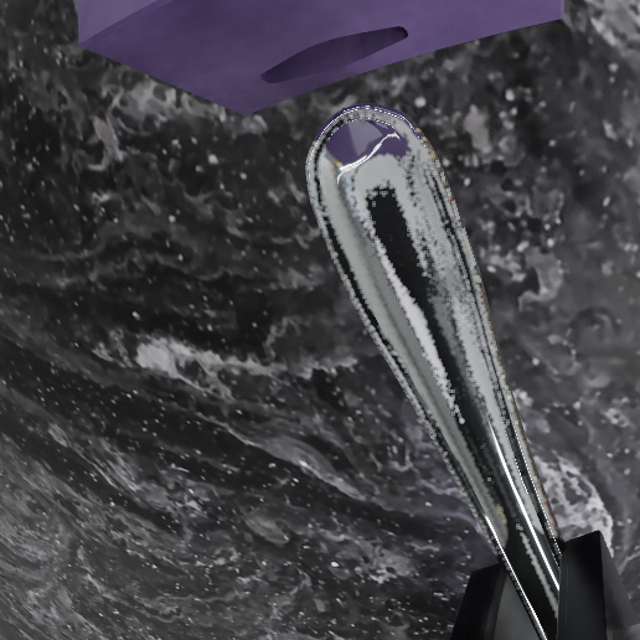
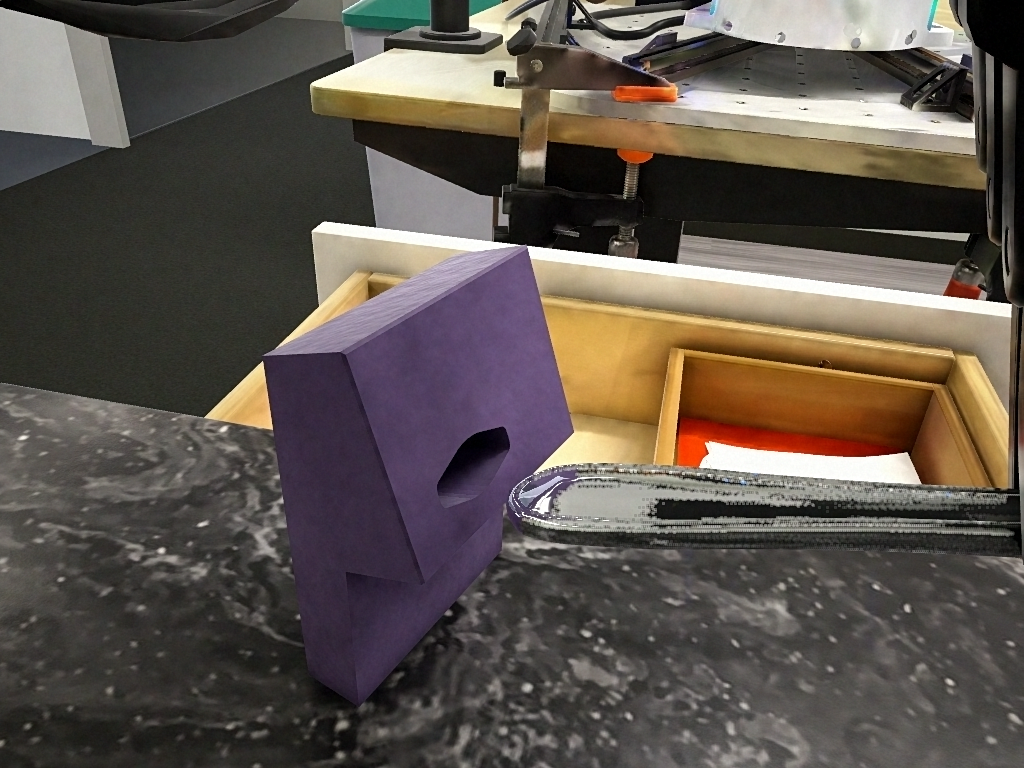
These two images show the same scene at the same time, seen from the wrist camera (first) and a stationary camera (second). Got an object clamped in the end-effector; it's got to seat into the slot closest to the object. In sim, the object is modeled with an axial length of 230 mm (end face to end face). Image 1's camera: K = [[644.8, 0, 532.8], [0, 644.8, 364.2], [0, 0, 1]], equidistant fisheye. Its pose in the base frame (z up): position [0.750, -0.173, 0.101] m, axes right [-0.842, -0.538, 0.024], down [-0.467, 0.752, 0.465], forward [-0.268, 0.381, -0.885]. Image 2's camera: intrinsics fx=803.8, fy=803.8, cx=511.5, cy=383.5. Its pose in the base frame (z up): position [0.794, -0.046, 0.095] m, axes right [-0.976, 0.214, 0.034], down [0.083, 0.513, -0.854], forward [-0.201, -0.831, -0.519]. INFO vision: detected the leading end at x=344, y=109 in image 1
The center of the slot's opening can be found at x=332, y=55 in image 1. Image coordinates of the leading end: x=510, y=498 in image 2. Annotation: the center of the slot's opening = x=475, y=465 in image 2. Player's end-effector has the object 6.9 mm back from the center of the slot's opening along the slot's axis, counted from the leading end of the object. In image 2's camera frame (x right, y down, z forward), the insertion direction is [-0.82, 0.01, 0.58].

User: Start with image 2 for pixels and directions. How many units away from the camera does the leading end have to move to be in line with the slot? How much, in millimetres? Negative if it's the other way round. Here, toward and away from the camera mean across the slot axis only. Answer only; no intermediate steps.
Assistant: -1.8
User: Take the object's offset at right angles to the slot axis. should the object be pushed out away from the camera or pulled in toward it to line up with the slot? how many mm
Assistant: pulled in toward the camera, 1.8 mm
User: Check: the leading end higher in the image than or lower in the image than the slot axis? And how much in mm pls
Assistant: 5.3 mm lower
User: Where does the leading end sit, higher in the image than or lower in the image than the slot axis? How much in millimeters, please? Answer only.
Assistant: 5.3 mm lower
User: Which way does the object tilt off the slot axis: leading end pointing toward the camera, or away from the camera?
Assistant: Toward
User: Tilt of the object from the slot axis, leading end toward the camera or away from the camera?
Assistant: Toward
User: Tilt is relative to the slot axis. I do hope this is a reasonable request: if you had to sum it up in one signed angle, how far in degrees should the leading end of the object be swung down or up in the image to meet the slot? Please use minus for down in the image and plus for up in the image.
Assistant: +2.7°
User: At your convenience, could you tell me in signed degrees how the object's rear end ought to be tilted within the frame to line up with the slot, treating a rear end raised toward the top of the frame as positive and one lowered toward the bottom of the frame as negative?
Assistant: -2.7°
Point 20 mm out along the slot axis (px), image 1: x=360, y=184
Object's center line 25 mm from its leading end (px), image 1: x=406, y=261
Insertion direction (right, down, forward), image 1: [-0.24, -0.96, -0.13]
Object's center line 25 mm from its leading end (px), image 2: x=649, y=502
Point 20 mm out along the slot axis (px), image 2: x=572, y=471
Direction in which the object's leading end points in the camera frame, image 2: [-0.89, 0.04, 0.45]
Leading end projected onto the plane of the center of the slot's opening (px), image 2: x=479, y=495
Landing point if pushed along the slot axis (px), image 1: x=336, y=68
